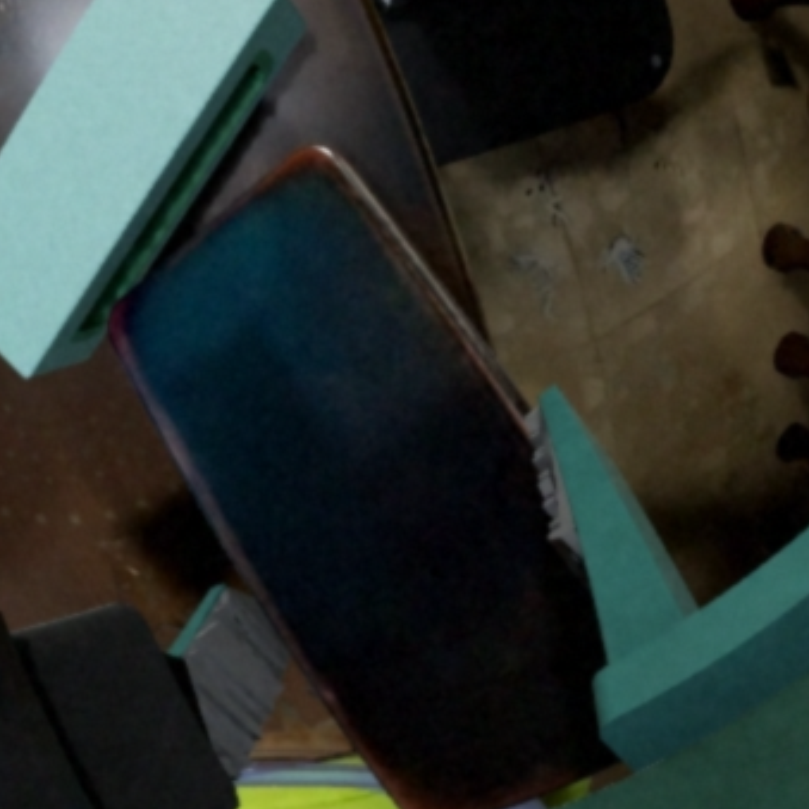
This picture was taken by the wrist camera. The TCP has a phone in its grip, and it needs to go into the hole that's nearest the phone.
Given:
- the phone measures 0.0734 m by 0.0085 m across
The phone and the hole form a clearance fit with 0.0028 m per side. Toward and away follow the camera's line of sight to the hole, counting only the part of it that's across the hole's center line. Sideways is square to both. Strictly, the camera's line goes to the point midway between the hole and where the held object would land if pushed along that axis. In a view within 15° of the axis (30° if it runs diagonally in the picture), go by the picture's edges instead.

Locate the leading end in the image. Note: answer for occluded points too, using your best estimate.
[205, 231]
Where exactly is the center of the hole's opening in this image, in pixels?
[171, 204]
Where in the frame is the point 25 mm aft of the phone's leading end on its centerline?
[260, 318]
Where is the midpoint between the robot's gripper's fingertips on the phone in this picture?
[402, 549]
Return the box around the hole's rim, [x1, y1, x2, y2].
[76, 61, 268, 332]
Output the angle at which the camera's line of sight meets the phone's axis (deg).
67
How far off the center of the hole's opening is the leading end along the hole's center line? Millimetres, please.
12 mm
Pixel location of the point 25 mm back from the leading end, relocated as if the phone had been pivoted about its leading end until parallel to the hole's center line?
[290, 294]
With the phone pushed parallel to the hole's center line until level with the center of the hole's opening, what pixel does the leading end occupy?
[168, 203]
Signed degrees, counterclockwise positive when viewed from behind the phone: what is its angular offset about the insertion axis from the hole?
+4
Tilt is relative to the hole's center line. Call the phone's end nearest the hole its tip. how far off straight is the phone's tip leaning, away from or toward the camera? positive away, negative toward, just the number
+8°
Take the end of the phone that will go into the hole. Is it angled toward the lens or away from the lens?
Away from the lens
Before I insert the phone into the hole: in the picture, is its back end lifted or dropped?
Dropped
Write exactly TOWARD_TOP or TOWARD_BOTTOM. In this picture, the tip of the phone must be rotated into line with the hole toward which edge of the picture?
TOWARD_BOTTOM
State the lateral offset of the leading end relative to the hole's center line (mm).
2
